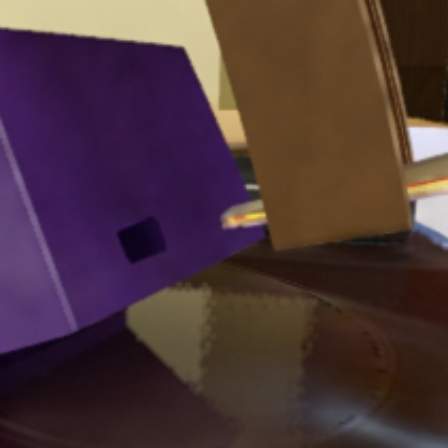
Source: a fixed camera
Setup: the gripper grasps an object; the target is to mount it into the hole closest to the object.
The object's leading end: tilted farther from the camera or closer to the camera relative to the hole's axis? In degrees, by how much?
closer, 1°
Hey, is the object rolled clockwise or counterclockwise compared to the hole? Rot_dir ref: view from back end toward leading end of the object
counterclockwise
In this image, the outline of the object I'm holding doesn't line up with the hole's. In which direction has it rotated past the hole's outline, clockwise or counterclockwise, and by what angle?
Counterclockwise, 9°.
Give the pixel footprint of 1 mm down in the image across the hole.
7.8
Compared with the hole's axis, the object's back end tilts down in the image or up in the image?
down
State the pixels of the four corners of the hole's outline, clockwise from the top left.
(114, 227), (155, 215), (168, 249), (128, 265)
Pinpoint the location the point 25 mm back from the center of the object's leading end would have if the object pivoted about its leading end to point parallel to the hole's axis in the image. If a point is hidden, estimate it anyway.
(425, 126)
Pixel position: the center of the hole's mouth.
(142, 239)
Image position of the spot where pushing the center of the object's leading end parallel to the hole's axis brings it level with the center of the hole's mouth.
(146, 251)
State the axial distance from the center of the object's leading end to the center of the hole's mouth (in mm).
13 mm
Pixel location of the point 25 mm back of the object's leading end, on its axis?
(440, 173)
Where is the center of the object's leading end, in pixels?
(228, 217)
